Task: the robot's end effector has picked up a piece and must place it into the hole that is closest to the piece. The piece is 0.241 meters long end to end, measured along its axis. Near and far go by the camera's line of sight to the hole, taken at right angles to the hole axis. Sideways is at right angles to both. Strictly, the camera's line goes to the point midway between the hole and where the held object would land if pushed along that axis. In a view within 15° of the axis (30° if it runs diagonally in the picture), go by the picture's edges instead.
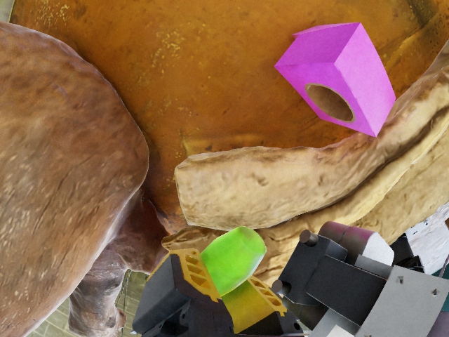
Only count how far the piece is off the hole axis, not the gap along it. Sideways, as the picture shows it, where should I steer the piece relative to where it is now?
Further left
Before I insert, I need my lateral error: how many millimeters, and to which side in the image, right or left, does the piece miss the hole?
14 mm, right
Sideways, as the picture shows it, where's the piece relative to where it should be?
Too far right
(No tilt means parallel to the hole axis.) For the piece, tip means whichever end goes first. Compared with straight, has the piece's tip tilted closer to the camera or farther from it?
Closer to the camera.
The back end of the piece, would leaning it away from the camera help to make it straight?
No
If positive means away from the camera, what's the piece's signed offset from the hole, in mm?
-17 mm
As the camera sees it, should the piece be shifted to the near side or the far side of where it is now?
the far side
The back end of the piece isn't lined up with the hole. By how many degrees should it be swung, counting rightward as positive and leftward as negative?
+3.8°
